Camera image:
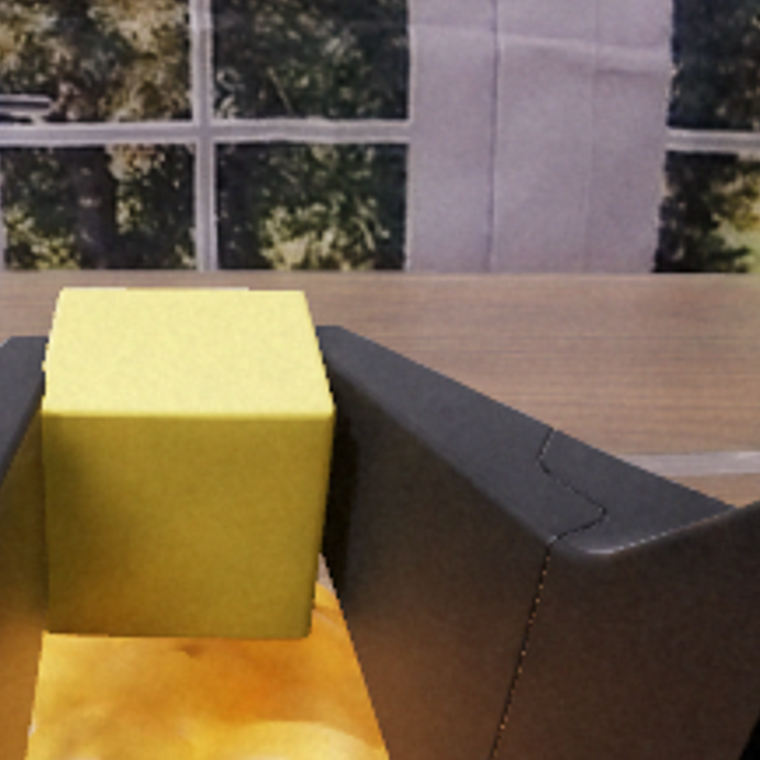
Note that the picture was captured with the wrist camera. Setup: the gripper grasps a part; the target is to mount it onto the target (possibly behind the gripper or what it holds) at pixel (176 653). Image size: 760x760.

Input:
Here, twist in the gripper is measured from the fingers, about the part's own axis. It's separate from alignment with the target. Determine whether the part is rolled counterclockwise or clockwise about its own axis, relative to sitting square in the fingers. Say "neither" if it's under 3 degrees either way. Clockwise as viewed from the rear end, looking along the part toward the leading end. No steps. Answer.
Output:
Clockwise
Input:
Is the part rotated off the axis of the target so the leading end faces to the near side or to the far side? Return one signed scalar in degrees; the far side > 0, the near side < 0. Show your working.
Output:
If it were straight, the part would be seen about 60° from end-on
It's seen about 53° from end-on
Its rear end leans 60 - 53 = 7° to the near side, so its leading end points to the far side
Answer: 7
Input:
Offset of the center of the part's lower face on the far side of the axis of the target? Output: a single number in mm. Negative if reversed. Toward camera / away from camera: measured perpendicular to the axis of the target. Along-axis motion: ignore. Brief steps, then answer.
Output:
Leading end at (178, 561), target at (176, 653)
Gap along the axis ≈ 9.4 mm
Pushed straight on, it lands at (177, 638)
Its miss has a component of 15.5 px to the far side
Scale that way ≈ 5.43 px/mm
Offset = 15.5 / 5.43 = 2.9 mm
Answer: 2.9
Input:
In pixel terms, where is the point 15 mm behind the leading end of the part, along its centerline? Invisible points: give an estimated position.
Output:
(181, 434)
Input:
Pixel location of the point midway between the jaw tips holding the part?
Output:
(157, 383)
